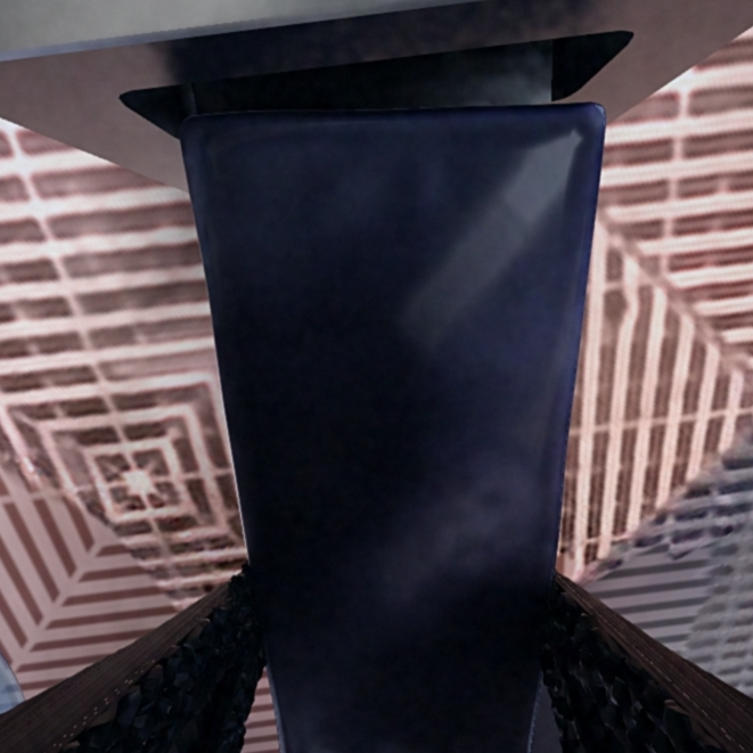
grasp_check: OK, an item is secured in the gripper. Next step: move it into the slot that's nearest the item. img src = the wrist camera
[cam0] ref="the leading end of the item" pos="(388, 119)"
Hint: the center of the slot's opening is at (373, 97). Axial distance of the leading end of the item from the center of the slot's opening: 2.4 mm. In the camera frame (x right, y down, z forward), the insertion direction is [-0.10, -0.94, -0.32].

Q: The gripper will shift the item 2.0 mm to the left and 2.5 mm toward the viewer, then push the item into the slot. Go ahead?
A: No. Tilt the item's rear end 4 degrees to the right and 2 degrees away from the viewer, pivoting on its leading end. Then make that move, and push it straight in.
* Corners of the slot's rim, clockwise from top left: (105, 93), (646, 27), (570, 99), (186, 145)
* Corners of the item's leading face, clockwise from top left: (172, 107), (608, 87), (564, 129), (219, 144)
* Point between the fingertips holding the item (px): (401, 582)
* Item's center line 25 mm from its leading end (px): (392, 279)
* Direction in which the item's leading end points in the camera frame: [-0.03, -0.96, -0.29]
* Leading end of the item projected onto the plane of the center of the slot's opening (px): (386, 102)
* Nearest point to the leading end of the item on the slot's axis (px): (375, 115)
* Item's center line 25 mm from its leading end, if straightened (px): (402, 279)
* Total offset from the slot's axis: 3.2 mm
